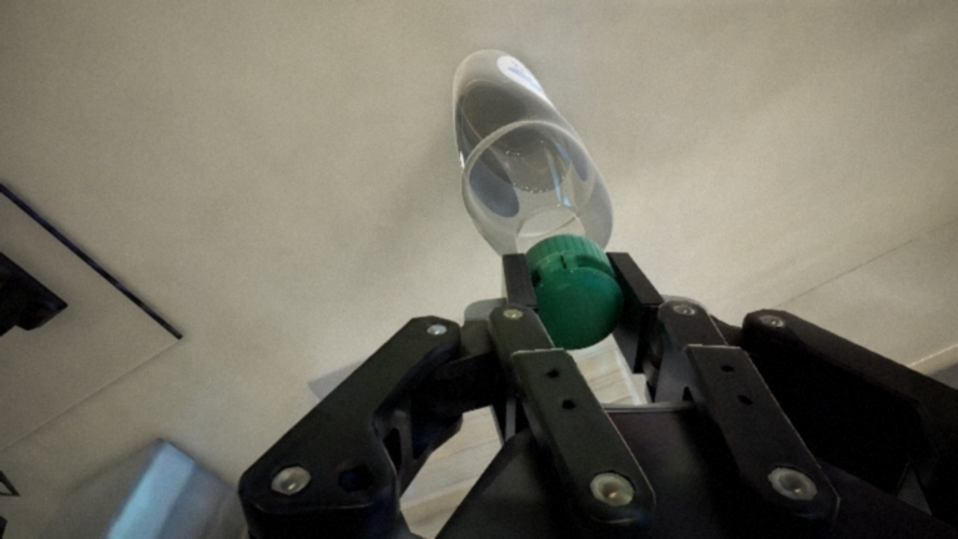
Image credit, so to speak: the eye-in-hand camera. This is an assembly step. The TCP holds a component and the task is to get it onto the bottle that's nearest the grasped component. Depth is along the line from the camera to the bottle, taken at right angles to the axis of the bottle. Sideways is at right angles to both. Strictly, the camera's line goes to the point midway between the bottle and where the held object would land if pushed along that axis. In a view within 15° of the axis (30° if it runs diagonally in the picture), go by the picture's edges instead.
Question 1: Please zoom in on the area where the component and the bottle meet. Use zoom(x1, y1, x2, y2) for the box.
zoom(420, 160, 610, 350)
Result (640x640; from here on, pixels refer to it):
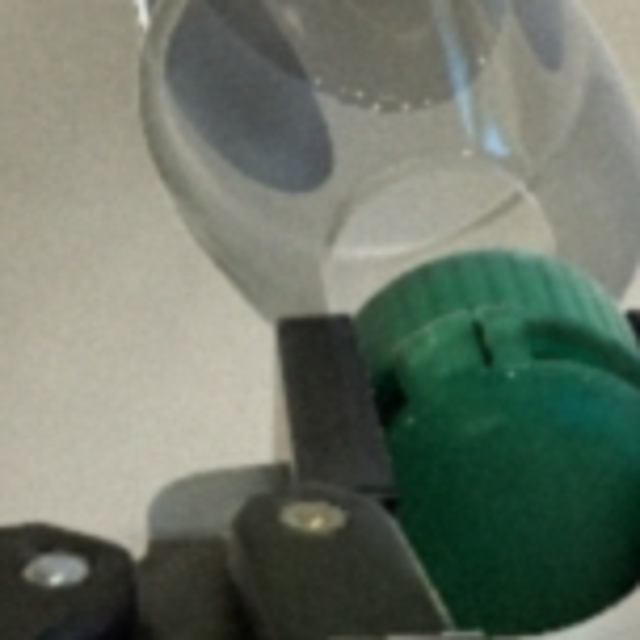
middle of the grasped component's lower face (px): (480, 386)
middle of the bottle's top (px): (435, 257)
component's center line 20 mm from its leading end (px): (521, 508)
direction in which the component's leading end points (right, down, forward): [-0.04, -0.51, 0.86]
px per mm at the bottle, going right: 9.9
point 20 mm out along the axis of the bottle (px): (467, 352)
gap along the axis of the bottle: 18 mm
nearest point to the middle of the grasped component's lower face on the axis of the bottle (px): (464, 343)
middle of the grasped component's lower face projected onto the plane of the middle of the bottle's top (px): (450, 298)

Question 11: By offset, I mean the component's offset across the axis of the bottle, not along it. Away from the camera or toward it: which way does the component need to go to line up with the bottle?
toward

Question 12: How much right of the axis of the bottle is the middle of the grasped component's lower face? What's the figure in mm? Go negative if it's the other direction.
0
